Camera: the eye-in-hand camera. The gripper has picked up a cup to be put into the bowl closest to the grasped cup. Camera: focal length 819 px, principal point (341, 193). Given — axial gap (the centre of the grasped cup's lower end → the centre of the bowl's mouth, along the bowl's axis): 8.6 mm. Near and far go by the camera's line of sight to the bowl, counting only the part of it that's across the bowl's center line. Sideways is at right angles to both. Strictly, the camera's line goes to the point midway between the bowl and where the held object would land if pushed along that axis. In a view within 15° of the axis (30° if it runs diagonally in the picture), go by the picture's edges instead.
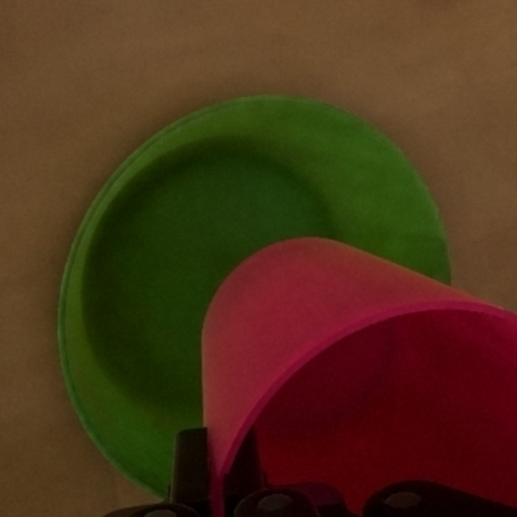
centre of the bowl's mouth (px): (277, 307)
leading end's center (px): (302, 335)
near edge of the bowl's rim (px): (94, 207)
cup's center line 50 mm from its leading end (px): (360, 415)
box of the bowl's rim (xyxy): [66, 101, 447, 509]
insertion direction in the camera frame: [-0.45, -0.07, 0.89]
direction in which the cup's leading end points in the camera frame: [-0.30, -0.19, 0.93]
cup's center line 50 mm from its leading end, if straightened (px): (393, 385)
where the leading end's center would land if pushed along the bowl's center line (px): (290, 328)
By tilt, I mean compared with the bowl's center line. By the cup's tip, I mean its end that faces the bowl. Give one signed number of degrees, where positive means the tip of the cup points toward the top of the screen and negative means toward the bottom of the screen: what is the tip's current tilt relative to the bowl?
10
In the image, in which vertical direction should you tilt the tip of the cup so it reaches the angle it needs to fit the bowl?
Down
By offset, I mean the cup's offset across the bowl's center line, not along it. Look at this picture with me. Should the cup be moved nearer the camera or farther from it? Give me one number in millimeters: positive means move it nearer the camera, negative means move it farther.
+6.9 mm
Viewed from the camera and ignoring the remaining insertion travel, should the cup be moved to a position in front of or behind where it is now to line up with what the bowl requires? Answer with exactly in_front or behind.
in_front
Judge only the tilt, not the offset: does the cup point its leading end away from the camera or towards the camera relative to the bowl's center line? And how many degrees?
away, 4 degrees
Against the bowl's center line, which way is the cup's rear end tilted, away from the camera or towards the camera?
towards
